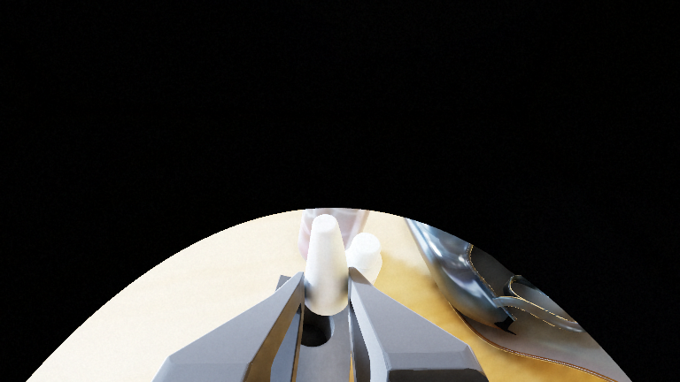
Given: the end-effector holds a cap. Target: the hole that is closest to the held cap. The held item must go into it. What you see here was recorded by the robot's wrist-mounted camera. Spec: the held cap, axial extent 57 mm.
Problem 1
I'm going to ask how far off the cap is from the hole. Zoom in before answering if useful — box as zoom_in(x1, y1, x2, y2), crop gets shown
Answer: zoom_in(230, 150, 460, 380)
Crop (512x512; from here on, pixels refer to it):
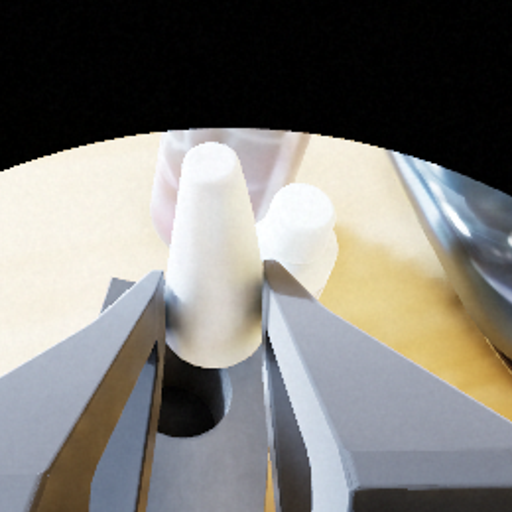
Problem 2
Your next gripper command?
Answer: Swing the cap's tail end 8 degrees to the right and 8 degrees away from the viewer, pivoting on its bottom. Shift the cap 3 mm to the left and 6 mm toward the viewer. Then guide it straight in.
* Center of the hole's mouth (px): (181, 387)
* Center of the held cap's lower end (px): (214, 319)
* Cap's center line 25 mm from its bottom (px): (213, 262)
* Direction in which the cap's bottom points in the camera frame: [-0.02, 0.70, 0.71]
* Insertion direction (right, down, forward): [-0.19, 0.76, 0.62]
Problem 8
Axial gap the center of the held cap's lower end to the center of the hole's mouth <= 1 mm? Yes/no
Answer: No
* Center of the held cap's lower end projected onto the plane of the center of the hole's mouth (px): (199, 369)
